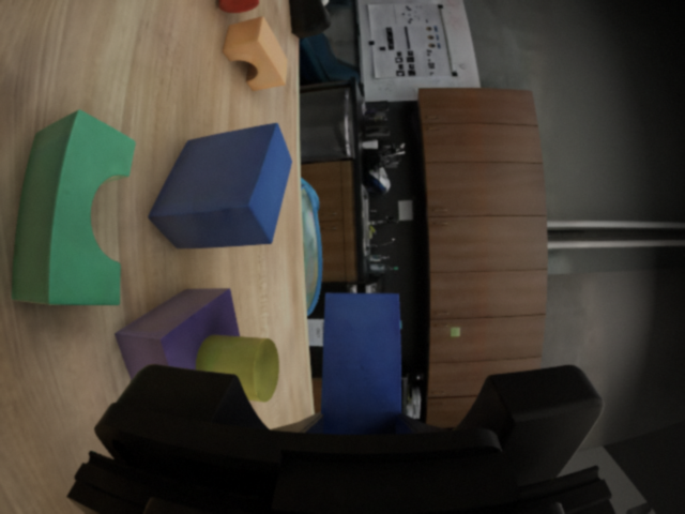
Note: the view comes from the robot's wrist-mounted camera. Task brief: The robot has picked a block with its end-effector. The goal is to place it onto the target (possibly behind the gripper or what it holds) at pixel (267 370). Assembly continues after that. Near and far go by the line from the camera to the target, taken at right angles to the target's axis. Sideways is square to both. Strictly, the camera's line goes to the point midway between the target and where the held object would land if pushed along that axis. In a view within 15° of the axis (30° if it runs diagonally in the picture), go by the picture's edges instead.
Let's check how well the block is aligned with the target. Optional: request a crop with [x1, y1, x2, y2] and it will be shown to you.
[180, 274, 420, 514]
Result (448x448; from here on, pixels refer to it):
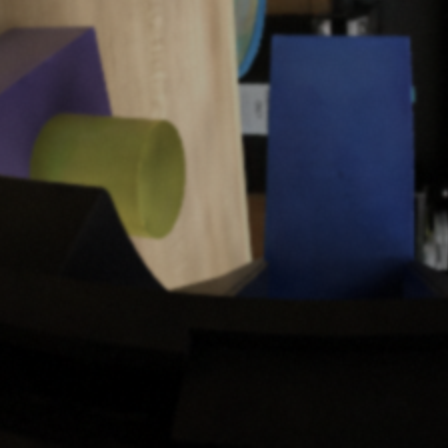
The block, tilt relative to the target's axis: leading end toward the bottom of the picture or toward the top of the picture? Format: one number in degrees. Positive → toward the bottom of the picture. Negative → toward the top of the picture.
+1
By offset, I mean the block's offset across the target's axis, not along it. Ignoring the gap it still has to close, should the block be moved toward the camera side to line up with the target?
Yes
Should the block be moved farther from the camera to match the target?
No
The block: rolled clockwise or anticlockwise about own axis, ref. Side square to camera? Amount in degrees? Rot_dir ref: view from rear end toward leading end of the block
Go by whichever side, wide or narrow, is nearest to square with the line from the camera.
clockwise, 3°
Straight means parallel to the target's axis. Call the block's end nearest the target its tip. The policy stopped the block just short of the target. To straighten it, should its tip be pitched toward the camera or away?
Its tip should be pitched away from the camera.
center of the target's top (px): (164, 179)
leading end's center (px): (278, 186)
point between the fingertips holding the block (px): (333, 269)
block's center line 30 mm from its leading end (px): (377, 187)
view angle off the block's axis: 85°
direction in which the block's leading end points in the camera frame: [-1.00, 0.00, 0.05]
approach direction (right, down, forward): [-0.98, 0.03, 0.18]
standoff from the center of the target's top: 35.8 mm
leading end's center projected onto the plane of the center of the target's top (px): (169, 179)
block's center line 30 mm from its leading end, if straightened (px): (377, 188)
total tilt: 8°
